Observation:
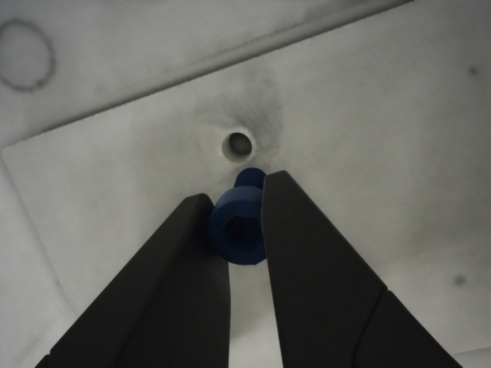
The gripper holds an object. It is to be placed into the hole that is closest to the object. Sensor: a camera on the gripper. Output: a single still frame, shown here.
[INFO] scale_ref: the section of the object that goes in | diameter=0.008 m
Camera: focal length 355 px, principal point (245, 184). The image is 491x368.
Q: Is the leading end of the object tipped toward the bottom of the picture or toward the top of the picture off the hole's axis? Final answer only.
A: up
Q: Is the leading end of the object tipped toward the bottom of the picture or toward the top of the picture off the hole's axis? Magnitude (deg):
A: up, 5 deg
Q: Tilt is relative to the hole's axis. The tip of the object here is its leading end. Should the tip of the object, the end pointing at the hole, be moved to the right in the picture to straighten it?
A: Yes
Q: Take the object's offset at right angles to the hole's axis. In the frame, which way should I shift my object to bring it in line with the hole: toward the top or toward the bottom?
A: top
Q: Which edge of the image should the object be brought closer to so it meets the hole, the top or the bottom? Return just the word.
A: top
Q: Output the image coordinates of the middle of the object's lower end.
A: (252, 182)
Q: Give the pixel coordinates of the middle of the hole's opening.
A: (236, 147)
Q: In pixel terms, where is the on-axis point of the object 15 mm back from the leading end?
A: (248, 205)
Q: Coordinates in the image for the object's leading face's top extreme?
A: (252, 166)
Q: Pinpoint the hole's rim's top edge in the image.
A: (236, 132)
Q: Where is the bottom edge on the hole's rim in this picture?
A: (236, 162)
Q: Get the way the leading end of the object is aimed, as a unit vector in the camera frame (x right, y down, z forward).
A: [0.08, -0.32, 0.94]
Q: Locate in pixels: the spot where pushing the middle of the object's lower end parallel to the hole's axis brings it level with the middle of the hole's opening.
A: (258, 167)
